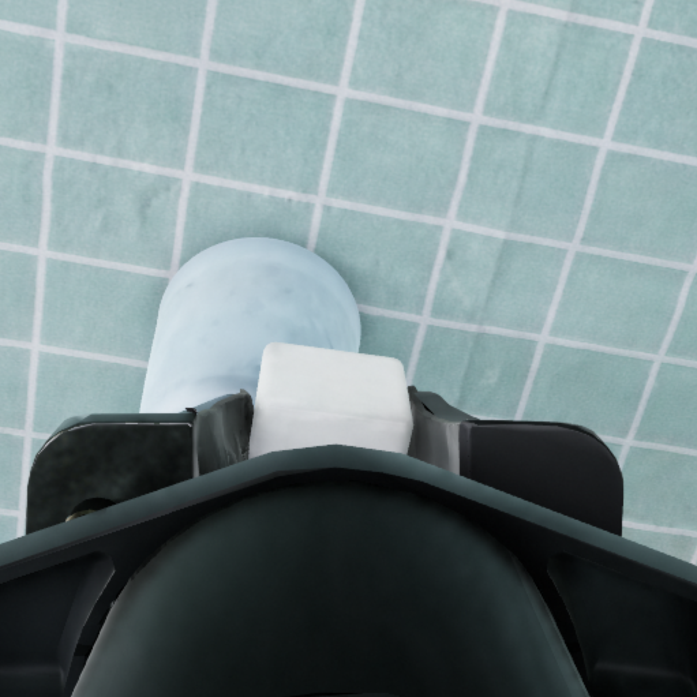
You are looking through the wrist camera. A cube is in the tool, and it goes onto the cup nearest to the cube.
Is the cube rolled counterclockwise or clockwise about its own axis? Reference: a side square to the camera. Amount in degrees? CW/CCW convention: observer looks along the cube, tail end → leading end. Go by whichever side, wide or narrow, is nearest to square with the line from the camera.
9° clockwise
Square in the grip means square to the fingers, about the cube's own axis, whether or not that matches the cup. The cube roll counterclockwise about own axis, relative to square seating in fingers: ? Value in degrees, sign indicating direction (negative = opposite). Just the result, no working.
-8
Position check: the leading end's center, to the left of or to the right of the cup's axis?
Right
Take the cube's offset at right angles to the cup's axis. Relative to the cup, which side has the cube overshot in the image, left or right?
Right
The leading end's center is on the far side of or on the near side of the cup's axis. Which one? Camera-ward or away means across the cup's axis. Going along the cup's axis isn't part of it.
Near side
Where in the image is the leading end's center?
(324, 406)
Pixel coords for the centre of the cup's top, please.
(234, 475)
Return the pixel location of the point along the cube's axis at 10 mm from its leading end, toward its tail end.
(324, 431)
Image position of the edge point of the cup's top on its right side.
(331, 483)
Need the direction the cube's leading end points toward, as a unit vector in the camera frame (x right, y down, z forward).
[-0.03, -0.33, 0.94]
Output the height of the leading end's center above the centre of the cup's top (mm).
15
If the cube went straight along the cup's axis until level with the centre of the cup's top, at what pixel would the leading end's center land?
(324, 374)
